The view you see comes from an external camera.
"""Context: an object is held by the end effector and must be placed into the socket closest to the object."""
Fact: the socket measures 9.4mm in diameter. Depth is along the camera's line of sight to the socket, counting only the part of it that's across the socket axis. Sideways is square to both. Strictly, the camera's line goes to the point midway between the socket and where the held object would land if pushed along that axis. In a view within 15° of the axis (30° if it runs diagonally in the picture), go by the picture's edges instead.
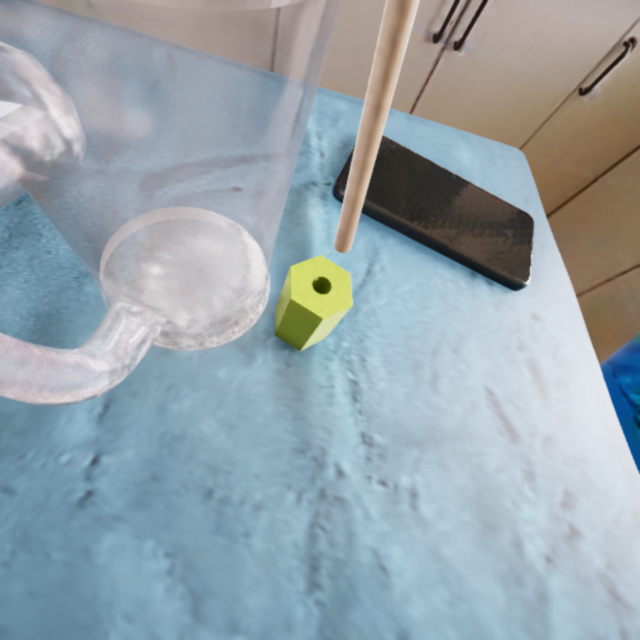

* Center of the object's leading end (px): [342, 247]
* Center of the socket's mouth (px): [321, 285]
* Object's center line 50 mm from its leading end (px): [375, 111]
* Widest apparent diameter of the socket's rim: 20 px
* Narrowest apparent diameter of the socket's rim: 17 px
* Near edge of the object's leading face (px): [338, 253]
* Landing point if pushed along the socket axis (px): [324, 279]
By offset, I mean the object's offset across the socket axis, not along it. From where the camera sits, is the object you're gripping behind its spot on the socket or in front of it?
Behind
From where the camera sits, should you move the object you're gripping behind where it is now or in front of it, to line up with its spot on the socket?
In front
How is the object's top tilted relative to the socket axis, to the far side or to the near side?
Far side
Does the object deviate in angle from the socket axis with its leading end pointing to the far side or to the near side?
Near side
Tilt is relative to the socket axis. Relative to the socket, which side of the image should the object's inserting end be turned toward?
Left
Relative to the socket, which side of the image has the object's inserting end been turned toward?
Right
